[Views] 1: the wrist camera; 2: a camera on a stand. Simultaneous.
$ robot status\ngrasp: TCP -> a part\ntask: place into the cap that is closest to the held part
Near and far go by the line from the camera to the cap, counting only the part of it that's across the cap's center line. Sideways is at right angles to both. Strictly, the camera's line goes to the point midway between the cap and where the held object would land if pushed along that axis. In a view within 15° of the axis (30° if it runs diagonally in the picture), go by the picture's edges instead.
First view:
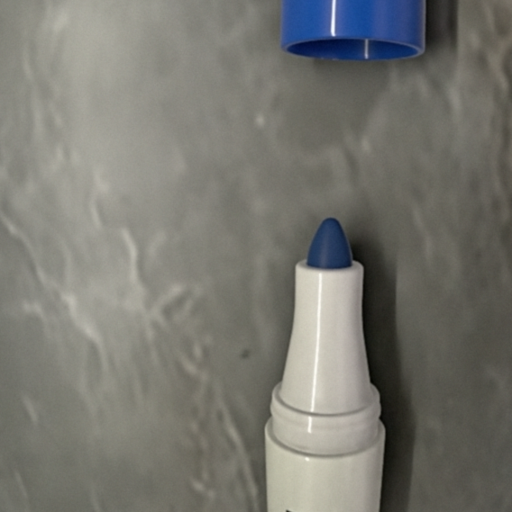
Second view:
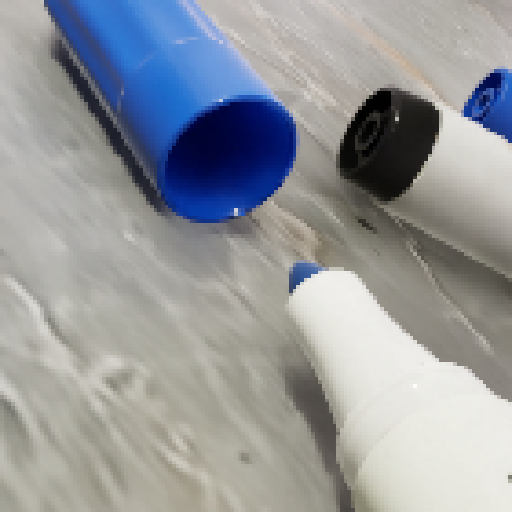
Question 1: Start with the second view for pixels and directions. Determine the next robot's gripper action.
It's lined up and straight, so guide it straight in.
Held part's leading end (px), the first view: [330, 217]
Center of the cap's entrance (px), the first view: [352, 50]
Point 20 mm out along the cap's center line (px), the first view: [348, 247]
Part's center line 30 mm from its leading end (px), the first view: [323, 472]
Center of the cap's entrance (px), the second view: [229, 161]
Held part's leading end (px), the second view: [296, 266]
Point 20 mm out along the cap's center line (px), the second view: [328, 295]
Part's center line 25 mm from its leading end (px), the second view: [447, 478]
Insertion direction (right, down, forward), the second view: [-0.37, -0.52, 0.77]
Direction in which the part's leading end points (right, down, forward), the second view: [-0.35, -0.52, 0.78]
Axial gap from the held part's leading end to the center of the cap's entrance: 16.9 mm
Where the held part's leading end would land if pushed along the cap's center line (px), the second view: [215, 154]
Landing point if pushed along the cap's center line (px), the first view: [333, 49]
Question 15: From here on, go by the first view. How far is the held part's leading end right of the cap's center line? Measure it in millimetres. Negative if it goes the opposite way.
-1.8
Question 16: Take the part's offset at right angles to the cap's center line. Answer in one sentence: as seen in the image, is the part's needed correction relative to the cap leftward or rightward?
Its needed correction is rightward.
